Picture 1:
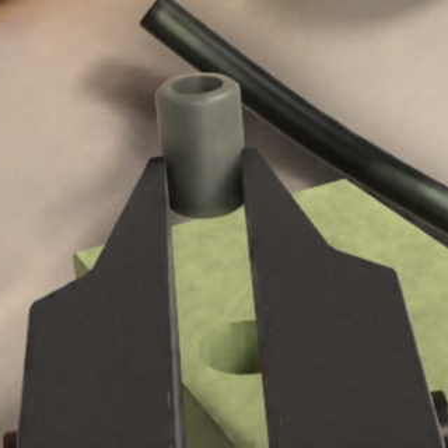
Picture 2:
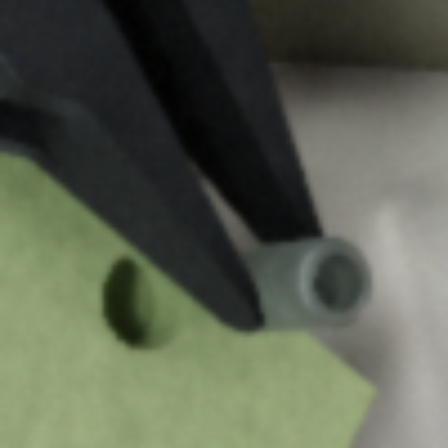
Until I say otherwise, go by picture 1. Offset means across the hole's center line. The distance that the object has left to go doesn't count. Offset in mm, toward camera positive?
-2 mm
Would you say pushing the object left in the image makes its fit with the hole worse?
Yes
